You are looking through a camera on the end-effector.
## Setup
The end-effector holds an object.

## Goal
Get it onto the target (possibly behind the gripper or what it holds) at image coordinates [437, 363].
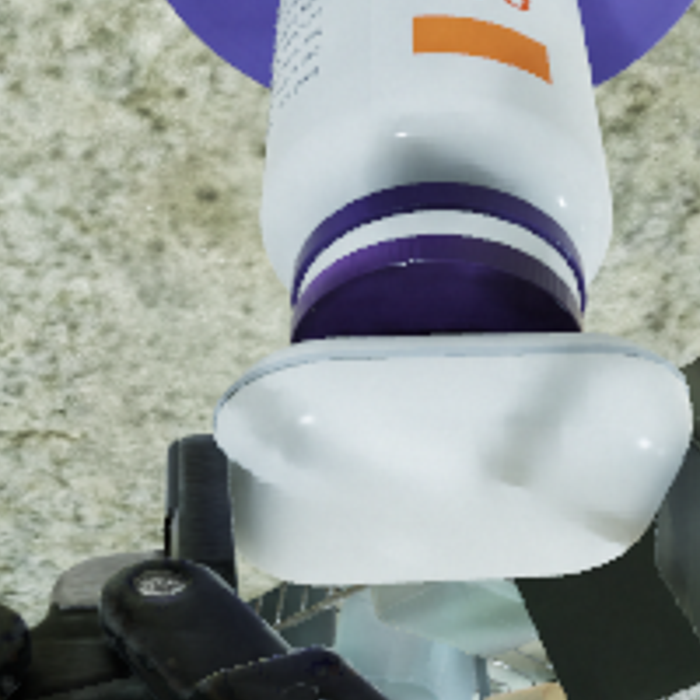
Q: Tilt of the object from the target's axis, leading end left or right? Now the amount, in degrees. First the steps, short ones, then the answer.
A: Leading end at (442, 405)
10 mm back along its center line: (450, 471)
If it were straight, that would be at (443, 469)
The difference has a component of 7.4 px right
At about 7.87 px/mm, that's 7.4 / 7.87 = 0.9 mm
Its tail end leans asin(0.9 / 10) = 5° that way, so its leading end points left
=> left, 5°
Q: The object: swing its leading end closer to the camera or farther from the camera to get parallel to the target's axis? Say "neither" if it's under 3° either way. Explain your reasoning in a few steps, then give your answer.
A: Leading end at (442, 405)
10 mm back along its center line: (450, 471)
If it were straight, that would be at (443, 469)
The difference has a component of 3.0 px farther from the camera
At about 4.39 px/mm, that's 3.0 / 4.39 = 0.7 mm
Its tail end leans asin(0.7 / 10) = 4° that way, so its leading end points closer to the camera
=> farther
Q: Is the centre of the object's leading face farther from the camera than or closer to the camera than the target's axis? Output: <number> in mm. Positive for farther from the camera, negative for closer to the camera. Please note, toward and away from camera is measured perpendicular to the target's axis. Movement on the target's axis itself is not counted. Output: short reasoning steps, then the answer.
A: Leading end at (442, 405), target at (437, 363)
Gap along the axis ≈ 3.0 mm
Pushed straight on, it lands at (441, 387)
Its miss has a component of 23.7 px farther from the camera
Scale that way ≈ 4.69 px/mm
Offset = 23.7 / 4.69 = 5.1 mm
=> 5.1
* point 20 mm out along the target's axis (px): (439, 494)
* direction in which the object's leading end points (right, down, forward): [-0.04, -0.88, 0.48]
